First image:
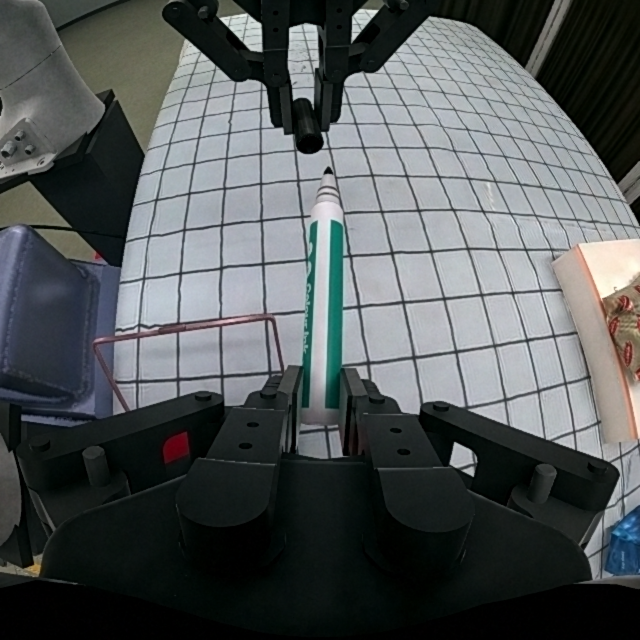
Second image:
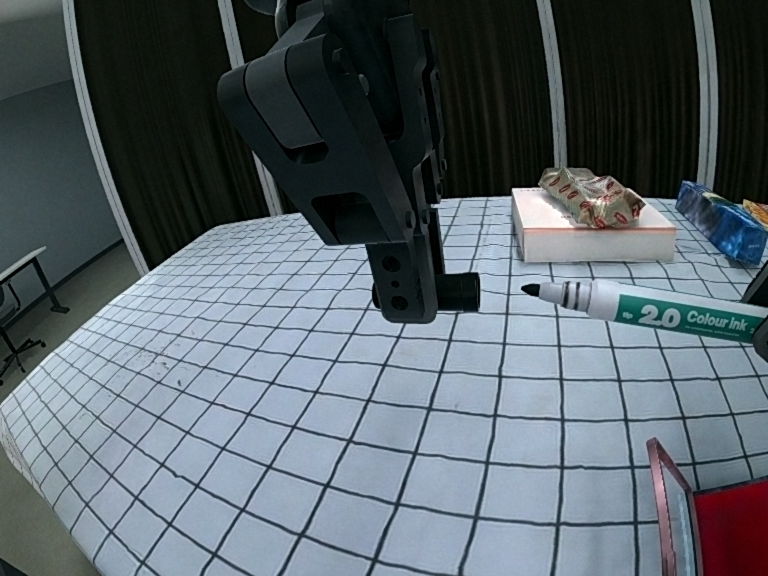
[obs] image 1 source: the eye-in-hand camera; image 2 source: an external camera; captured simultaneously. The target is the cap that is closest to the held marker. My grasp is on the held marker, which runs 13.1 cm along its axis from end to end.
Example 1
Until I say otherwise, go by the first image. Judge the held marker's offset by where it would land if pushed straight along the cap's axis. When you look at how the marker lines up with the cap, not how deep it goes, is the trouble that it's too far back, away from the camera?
Yes
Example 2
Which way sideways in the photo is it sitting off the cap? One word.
right
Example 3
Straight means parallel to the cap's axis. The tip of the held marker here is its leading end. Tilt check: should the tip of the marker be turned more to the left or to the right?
left
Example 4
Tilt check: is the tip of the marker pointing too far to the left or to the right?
right
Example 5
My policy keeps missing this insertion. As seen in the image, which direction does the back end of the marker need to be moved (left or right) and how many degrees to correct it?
Right, 11 degrees
